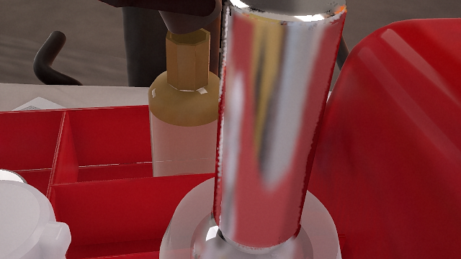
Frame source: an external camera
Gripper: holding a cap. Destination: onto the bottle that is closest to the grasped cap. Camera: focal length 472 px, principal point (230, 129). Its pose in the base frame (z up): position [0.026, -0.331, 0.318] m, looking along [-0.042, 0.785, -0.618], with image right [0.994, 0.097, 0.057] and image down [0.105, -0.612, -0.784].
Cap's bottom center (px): (195, 18)
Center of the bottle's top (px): (188, 35)
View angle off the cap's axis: 67.0 degrees
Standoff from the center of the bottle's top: 7 mm
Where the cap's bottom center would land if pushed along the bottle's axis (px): (195, 34)
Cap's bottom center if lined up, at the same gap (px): (188, 18)
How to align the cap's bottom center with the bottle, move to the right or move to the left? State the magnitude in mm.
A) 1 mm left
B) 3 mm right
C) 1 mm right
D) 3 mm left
D
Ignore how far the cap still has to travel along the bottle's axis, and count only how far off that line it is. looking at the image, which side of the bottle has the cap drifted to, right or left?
right
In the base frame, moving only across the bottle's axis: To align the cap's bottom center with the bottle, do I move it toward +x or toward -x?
-x
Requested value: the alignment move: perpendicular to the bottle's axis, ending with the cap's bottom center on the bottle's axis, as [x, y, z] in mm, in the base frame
[-2.8, -0.7, 0.0]
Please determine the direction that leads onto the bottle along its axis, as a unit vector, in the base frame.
[0.00, 0.00, -1.00]
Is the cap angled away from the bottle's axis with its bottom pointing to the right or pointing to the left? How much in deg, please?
Right, 23.8 degrees
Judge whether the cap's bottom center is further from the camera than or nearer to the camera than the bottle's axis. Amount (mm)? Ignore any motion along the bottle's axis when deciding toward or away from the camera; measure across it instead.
0 mm
